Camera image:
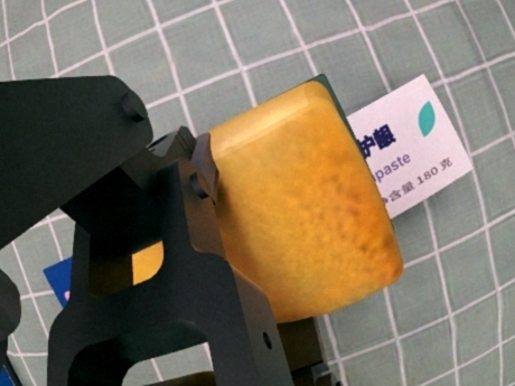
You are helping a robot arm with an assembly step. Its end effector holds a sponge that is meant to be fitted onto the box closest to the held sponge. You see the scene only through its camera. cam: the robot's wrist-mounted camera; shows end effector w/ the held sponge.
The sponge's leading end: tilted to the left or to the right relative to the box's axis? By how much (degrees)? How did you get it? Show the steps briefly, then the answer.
Leading end at (241, 209)
20 mm back along its center line: (231, 243)
If it were straight, that would be at (236, 217)
The difference has a component of 5.6 px to the left
At about 3.07 px/mm, that's 5.6 / 3.07 = 1.8 mm
Its tail end leans asin(1.8 / 20) = 5° that way, so its leading end points to the right
So: Right, 5 degrees

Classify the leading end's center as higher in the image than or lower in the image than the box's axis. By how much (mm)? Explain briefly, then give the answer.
Leading end at (241, 209), box at (246, 233)
Gap along the axis ≈ 27.2 mm
Pushed straight on, it lands at (246, 202)
Its miss has a component of 31.3 px toward the top of the picture
Scale that way ≈ 2.18 px/mm
Offset = 31.3 / 2.18 = 14.4 mm
So: Higher, 14.4 mm

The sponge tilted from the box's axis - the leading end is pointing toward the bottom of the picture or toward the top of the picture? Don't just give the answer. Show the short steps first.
Leading end at (241, 209)
20 mm back along its center line: (231, 243)
If it were straight, that would be at (236, 217)
The difference has a component of 27.1 px toward the bottom of the picture
At about 3.01 px/mm, that's 27.1 / 3.01 = 9.0 mm
Its tail end leans asin(9.0 / 20) = 27° that way, so its leading end points toward the top of the picture
So: Up
